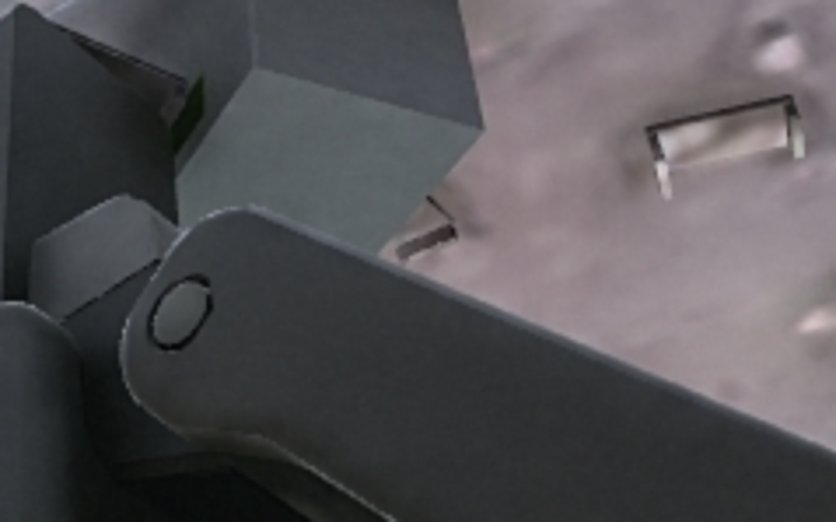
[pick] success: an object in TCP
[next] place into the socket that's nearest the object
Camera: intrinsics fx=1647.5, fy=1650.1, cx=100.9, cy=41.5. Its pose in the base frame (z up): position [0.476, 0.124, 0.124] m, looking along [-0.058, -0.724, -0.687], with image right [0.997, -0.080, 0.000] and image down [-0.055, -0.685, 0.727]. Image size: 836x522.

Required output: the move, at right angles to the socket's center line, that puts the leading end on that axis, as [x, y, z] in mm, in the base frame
[-1.2, -2.4, -2.3]
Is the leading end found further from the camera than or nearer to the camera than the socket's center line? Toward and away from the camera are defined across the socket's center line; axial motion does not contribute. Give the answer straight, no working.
nearer
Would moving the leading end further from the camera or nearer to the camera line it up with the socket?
further
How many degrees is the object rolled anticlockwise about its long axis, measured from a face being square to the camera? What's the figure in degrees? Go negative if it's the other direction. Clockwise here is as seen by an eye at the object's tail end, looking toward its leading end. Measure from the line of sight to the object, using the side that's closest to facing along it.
-35.3
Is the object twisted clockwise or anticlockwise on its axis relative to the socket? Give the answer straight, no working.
anticlockwise
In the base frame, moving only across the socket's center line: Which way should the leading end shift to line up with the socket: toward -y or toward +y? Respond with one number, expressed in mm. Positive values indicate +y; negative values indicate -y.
-2.4
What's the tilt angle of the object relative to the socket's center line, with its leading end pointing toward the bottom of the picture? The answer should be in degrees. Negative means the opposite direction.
8.0
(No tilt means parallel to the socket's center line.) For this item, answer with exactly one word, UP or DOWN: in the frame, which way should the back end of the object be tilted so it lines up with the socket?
DOWN
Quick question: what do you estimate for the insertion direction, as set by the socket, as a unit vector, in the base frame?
[0.90, -0.44, 0.00]
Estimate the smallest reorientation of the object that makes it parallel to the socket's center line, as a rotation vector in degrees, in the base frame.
[4, 8, 2]
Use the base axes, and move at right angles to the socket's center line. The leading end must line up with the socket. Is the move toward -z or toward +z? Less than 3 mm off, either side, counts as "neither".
neither
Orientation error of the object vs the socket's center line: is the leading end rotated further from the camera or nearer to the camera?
nearer
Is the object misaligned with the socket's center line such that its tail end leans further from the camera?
yes
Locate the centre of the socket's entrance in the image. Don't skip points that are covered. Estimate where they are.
(182, 123)
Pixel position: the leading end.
(170, 119)
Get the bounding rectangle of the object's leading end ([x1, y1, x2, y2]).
[151, 78, 189, 159]
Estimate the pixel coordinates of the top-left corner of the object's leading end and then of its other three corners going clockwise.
(189, 78), (188, 100), (151, 159), (153, 136)
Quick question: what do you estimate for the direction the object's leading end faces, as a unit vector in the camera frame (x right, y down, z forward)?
[0.91, 0.39, 0.17]
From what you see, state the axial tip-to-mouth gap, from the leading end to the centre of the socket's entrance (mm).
2.6 mm
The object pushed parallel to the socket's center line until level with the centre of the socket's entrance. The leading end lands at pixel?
(194, 125)
